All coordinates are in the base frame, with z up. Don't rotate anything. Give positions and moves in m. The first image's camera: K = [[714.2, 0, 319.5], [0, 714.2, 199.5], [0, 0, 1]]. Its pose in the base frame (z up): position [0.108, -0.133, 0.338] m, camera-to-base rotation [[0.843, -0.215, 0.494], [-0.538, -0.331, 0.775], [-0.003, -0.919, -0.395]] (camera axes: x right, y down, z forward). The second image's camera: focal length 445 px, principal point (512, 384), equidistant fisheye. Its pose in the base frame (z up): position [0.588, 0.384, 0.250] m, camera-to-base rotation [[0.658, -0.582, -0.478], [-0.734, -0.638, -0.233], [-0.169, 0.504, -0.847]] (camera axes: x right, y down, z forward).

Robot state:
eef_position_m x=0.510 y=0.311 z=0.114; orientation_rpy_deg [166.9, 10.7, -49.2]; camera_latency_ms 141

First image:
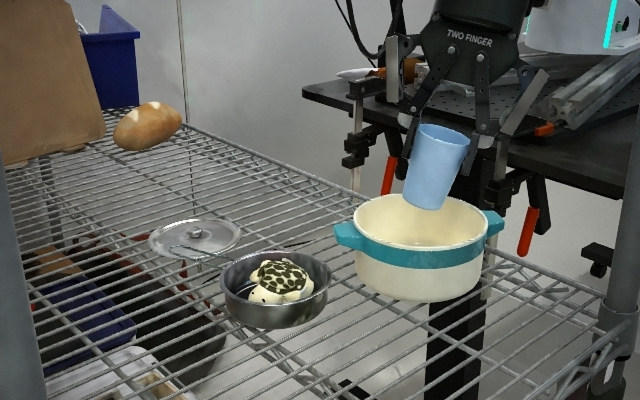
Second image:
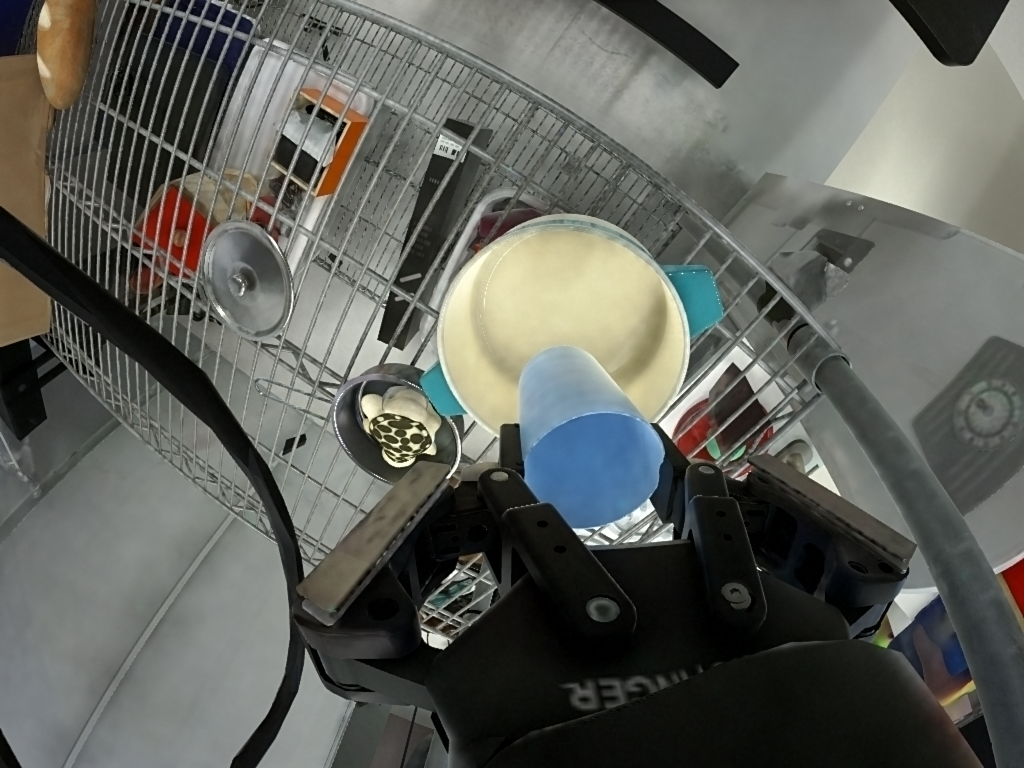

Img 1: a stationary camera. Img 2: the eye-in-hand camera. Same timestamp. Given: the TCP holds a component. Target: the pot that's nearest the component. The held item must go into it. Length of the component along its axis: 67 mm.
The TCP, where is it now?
x=0.510 y=0.311 z=0.114
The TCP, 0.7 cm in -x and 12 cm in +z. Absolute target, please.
x=0.503 y=0.311 z=0.234
